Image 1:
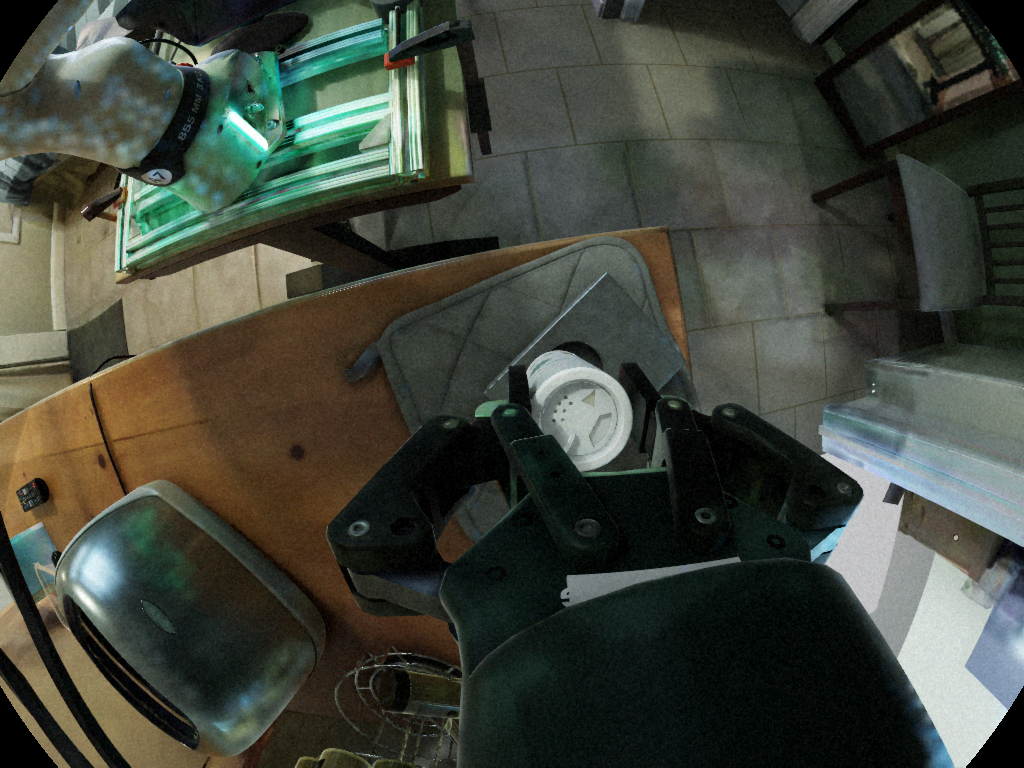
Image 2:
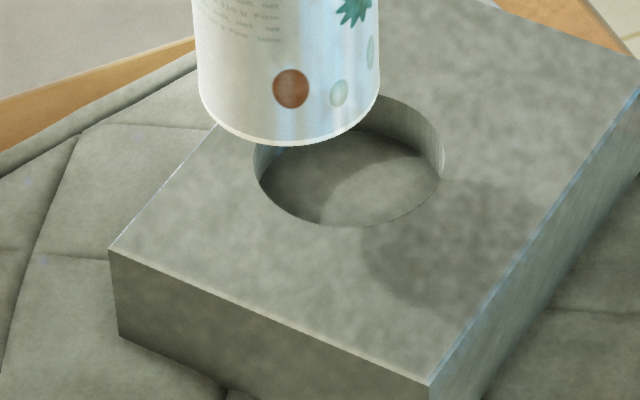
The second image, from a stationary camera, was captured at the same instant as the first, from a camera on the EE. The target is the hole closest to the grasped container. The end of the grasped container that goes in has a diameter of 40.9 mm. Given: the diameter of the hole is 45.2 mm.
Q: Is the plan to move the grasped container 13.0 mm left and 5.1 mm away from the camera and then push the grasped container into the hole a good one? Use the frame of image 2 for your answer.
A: No. That move goes the wrong way. Shift the grasped container 13.0 mm right and 5.1 mm away from the camera. Then slide it straight in.
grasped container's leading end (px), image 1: (558, 384)
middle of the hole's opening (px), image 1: (574, 375)
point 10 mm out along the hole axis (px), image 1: (576, 377)
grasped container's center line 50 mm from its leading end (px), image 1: (568, 402)
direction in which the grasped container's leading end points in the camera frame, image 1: [0.01, -0.17, 0.99]
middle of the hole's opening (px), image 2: (348, 157)
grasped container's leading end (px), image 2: (289, 83)
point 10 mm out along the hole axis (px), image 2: (347, 127)
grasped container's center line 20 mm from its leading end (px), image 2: (286, 18)
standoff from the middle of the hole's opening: 29.7 mm
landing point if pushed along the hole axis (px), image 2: (294, 175)
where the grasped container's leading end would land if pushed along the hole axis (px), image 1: (553, 378)
